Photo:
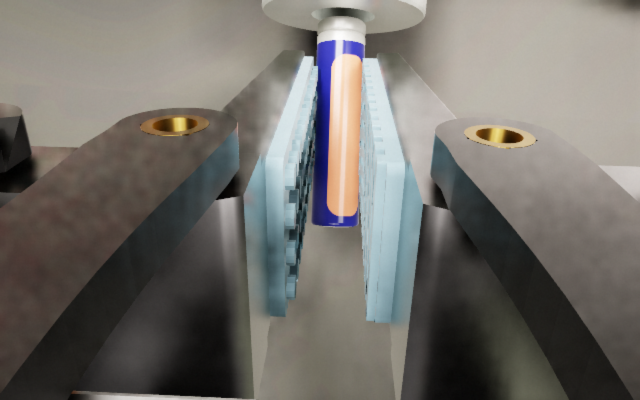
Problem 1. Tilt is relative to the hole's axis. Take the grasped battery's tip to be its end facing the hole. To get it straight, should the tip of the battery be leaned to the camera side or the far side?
Lean it 4° to the camera side.
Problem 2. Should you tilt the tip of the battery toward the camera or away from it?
toward
